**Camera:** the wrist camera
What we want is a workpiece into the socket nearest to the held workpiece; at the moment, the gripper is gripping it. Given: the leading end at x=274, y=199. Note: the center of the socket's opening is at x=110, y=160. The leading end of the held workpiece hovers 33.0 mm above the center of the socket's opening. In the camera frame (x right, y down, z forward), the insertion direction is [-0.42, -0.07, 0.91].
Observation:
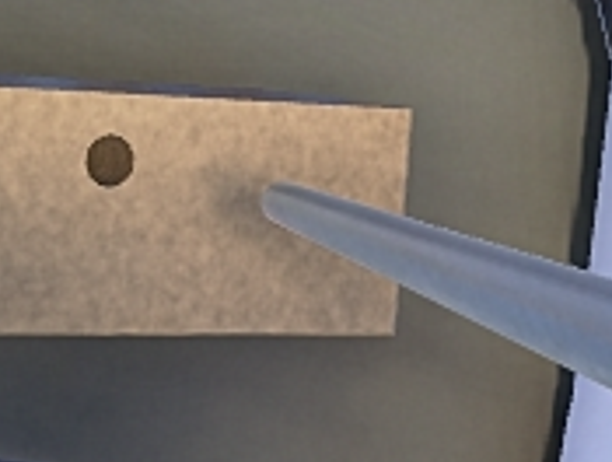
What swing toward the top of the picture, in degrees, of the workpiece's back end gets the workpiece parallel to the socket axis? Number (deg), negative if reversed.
3
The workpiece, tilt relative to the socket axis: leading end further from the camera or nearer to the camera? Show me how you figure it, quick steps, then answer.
If it were straight, the workpiece would be seen about 29° from end-on
It's seen about 22° from end-on
Its back end leans 29 - 22 = 7° nearer to the camera, so its leading end points further from the camera
Answer: further
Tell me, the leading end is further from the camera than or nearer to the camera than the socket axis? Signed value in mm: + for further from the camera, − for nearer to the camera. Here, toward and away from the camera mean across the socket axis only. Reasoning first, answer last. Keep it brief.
Leading end at x=274, y=199, socket at x=110, y=160
Gap along the axis ≈ 33.0 mm
Pushed straight in, it lands at x=134, y=168
Its miss has a component of 25.6 px further from the camera
Scale that way ≈ 8.31 px/mm
Offset = 25.6 / 8.31 = 3.1 mm
Answer: 3.1
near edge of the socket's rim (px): x=86, y=155
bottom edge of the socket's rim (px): x=104, y=187
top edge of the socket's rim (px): x=116, y=134
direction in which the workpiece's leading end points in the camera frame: [-0.30, -0.11, 0.95]
